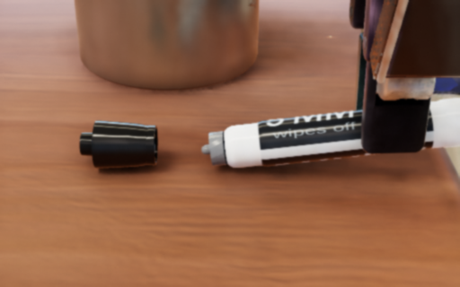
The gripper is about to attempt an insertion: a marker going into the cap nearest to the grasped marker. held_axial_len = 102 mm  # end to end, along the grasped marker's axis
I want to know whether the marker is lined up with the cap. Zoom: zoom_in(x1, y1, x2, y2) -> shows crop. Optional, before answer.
zoom_in(120, 20, 350, 250)
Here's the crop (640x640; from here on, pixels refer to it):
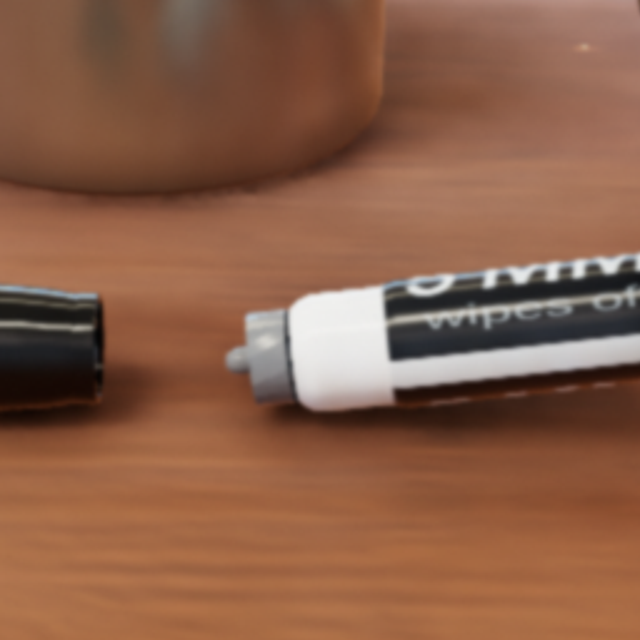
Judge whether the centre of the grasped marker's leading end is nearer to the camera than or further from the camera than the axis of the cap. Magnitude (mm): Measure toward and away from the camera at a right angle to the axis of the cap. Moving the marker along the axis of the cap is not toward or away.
Unclear from this view: somewhere between 4.0 mm nearer and 13.0 mm further. A closer look or another angle would help.
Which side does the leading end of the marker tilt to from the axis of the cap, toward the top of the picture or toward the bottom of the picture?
Down
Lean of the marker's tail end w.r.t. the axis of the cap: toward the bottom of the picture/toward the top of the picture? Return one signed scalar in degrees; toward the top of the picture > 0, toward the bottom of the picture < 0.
7
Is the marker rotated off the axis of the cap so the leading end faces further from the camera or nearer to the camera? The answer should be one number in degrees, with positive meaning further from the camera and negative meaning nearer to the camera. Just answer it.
6
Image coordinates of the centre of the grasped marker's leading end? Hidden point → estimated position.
(225, 363)
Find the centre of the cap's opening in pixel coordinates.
(99, 348)
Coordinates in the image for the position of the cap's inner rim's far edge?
(103, 348)
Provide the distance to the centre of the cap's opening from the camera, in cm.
26.3 cm
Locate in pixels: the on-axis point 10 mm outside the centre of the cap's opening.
(172, 349)
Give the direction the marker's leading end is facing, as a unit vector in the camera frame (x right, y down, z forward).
[-0.99, 0.11, 0.08]
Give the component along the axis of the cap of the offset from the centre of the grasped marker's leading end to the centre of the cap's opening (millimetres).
17.3 mm
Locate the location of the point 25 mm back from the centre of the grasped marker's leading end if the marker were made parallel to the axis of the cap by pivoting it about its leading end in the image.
(405, 365)
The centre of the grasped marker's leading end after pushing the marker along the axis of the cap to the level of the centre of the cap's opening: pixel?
(100, 361)
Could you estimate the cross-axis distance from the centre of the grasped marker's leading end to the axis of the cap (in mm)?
2.2 mm
